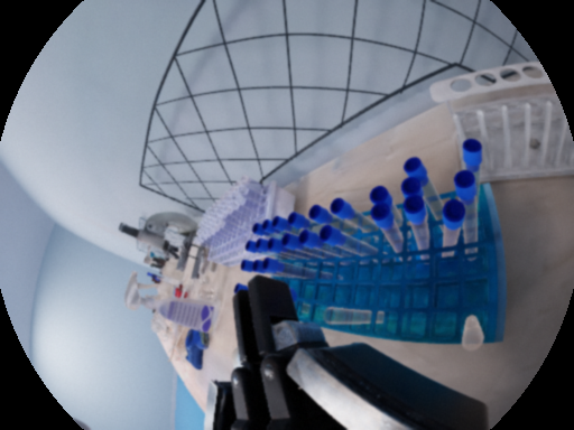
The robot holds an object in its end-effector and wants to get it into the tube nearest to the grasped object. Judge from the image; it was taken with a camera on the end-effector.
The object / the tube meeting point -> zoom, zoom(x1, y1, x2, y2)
zoom(250, 240, 370, 360)
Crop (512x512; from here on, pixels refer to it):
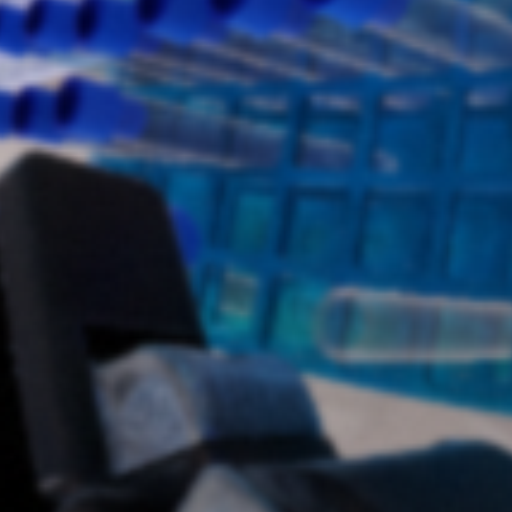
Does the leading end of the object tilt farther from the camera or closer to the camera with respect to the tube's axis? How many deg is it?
Can't tell exactly from this view: probably between 11.0° closer and 19.0° farther. A closer look or another angle would help.
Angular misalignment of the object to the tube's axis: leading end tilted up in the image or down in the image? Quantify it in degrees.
Unclear from this view: somewhere between 27.0° up and 3.0° down. A closer look or another angle would help.
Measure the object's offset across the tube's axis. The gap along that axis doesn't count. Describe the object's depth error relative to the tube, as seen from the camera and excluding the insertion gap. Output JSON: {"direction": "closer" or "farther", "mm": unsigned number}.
{"direction": "farther", "mm": 3.2}
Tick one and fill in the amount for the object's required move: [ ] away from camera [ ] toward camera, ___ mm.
Toward camera, 3.2 mm
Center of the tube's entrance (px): [339, 323]
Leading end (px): [174, 239]
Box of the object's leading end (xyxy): [147, 203, 203, 275]
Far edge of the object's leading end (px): [147, 237]
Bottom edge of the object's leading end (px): [173, 275]
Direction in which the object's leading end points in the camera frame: [0.67, 0.22, 0.71]
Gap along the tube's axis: 34.7 mm
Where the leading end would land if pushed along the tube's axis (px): [331, 266]
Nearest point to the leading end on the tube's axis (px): [179, 308]
